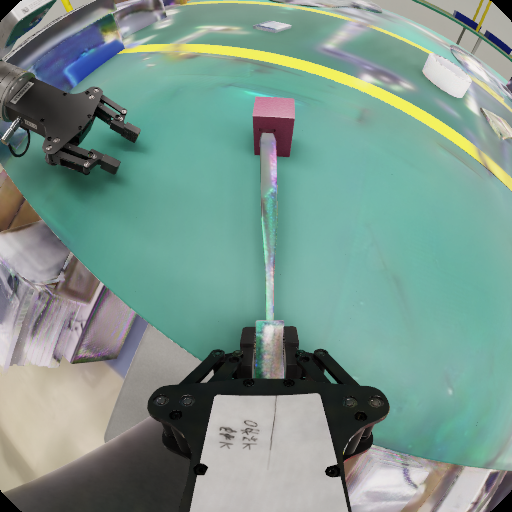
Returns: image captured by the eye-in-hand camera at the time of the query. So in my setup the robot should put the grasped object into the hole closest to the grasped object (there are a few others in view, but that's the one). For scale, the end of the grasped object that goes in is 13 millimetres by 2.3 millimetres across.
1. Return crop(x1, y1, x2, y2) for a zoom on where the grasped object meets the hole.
crop(210, 90, 310, 190)
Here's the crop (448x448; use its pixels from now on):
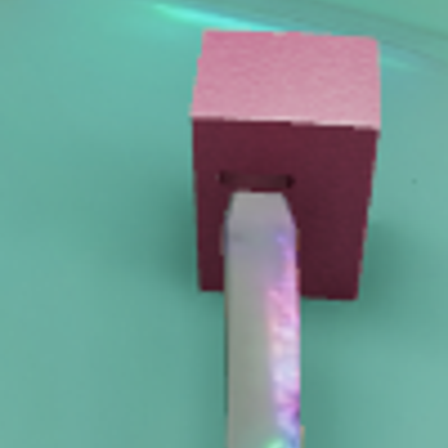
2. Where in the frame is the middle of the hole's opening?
(255, 180)
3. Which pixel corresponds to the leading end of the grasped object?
(258, 195)
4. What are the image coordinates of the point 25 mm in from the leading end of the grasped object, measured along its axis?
(261, 300)
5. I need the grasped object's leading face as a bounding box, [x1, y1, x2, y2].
[229, 190, 287, 200]
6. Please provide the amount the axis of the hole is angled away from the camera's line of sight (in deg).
42
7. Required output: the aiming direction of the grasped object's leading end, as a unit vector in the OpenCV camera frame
[0.01, -0.97, 0.24]
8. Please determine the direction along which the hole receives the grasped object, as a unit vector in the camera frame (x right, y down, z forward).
[0.08, -0.95, 0.31]
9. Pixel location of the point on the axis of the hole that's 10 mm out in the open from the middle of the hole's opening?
(252, 215)
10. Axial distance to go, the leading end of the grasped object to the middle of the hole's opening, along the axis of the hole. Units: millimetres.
7 mm
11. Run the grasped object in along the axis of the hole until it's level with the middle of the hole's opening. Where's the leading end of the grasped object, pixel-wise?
(260, 172)
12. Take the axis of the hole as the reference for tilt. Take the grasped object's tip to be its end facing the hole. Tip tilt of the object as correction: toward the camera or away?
As correction, the tip should be tilted 4° away from the camera.
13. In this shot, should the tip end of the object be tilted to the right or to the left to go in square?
It should be tilted to the right.
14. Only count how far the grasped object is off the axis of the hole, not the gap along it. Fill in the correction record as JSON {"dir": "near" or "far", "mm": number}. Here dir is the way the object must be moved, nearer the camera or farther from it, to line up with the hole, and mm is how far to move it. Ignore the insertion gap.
{"dir": "far", "mm": 2}
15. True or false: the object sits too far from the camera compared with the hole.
False
